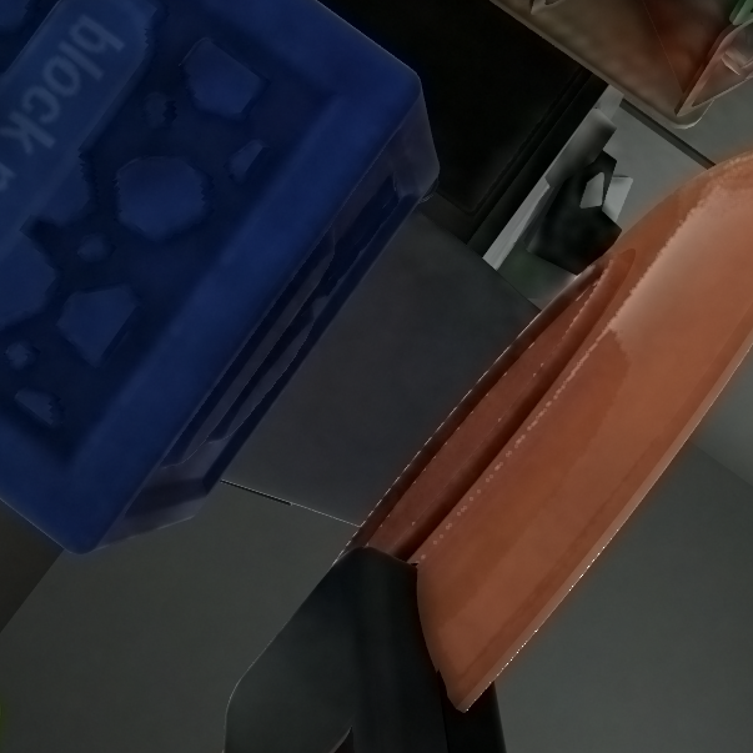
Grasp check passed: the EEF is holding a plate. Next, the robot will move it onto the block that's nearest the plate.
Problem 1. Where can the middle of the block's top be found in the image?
[293, 336]
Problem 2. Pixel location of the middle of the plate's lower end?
[449, 443]
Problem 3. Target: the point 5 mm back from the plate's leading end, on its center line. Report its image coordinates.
[486, 475]
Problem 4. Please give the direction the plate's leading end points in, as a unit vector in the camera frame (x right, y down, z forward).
[-0.76, -0.64, 0.00]
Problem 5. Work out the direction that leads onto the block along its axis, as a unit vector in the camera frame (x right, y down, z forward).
[-0.81, -0.58, 0.09]
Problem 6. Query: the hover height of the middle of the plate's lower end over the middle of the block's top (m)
0.0199 m
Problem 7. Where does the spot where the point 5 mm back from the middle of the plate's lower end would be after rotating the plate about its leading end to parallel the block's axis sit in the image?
[489, 472]
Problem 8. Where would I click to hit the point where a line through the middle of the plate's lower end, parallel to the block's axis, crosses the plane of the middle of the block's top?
[293, 329]
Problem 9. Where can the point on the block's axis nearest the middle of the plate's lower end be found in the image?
[446, 448]
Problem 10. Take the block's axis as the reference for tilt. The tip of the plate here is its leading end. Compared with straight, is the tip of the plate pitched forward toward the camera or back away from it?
The tip is pitched forward toward the camera.
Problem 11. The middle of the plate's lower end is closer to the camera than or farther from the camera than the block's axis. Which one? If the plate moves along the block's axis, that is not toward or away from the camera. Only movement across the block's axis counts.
Closer
